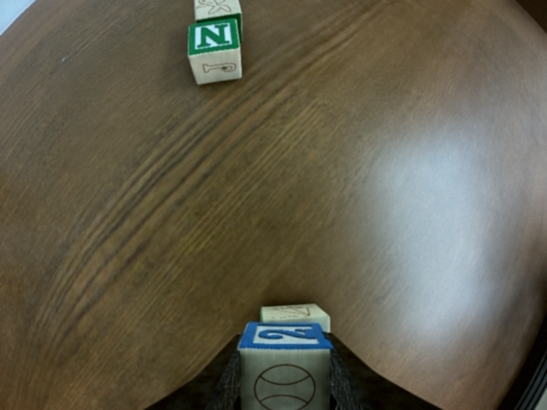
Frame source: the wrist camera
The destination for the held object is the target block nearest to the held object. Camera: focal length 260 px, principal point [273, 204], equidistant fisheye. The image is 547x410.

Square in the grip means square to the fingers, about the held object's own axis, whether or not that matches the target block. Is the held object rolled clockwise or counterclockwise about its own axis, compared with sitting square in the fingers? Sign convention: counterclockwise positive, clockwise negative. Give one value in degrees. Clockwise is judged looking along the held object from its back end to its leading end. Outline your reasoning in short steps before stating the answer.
Across its leading end, its midline runs from [247, 353] to [318, 354]
Square in the fingers, that would run from [247, 354] to [318, 353]
So it's rolled about 2° clockwise
=> -2
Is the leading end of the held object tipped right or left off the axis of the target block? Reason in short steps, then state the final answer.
Leading end at [283, 354]
30 mm back along its center line: [284, 389]
If it were straight, that would be at [292, 388]
The difference has a component of 8.0 px left
At about 3.18 px/mm, that's 8.0 / 3.18 = 2.5 mm
Its back end leans asin(2.5 / 30) = 5° that way, so its leading end points right
=> Right
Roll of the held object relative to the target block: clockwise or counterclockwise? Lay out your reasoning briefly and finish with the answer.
Across its leading end, its midline runs from [247, 353] to [318, 354]
Matched to the target block, that would run from [247, 355] to [318, 352]
So it's rolled about 3° clockwise
=> Clockwise
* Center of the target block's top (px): [297, 350]
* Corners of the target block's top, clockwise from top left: [261, 321], [331, 315], [330, 375], [264, 382]
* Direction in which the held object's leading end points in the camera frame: [0.02, 0.17, 0.99]
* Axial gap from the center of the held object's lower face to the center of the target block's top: 2.8 mm
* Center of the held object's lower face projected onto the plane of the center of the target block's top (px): [282, 352]
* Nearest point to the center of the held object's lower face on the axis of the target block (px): [298, 353]
